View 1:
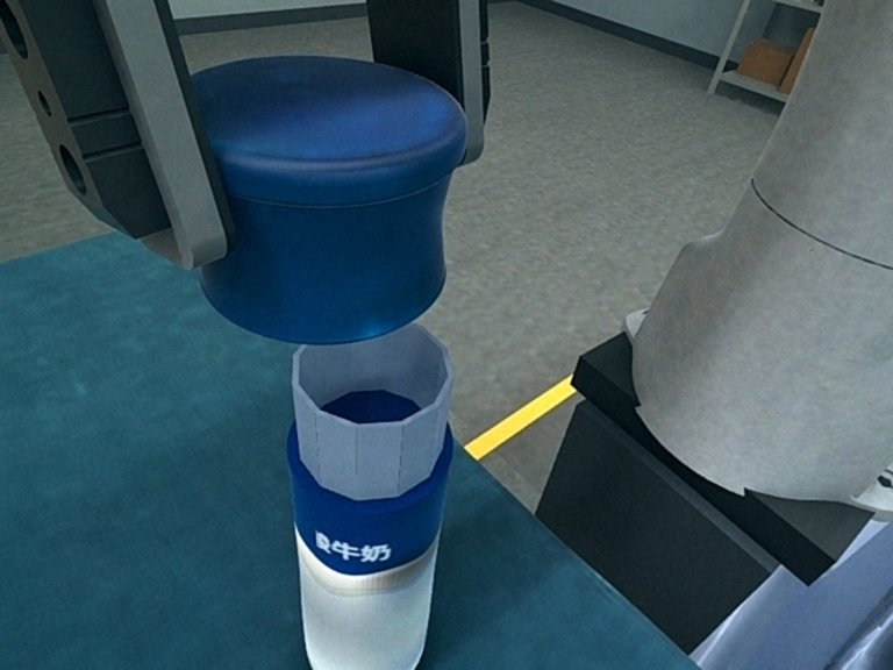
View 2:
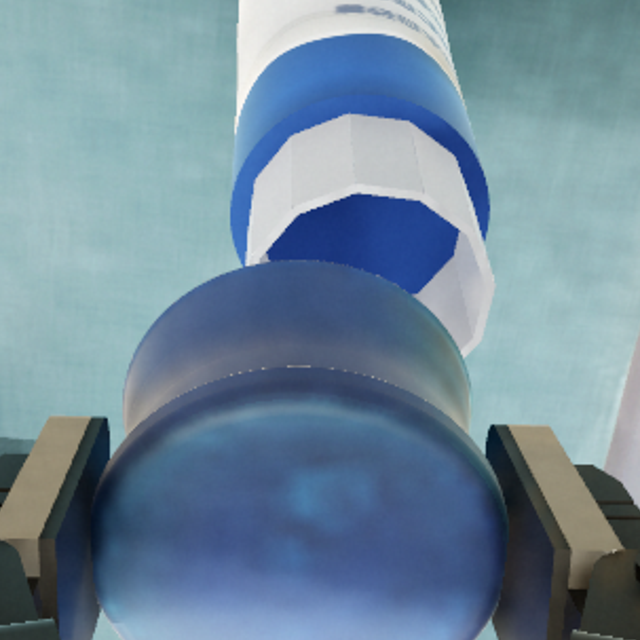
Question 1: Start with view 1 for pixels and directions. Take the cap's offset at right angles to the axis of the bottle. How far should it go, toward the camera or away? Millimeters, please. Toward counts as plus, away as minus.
-6 mm
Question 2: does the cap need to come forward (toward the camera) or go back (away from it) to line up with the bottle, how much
back, 6 mm
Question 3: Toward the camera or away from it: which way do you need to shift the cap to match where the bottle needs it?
Away
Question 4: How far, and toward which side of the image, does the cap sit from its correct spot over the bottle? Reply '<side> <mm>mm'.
left 10mm
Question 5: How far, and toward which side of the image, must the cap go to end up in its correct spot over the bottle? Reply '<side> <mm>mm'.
right 10mm
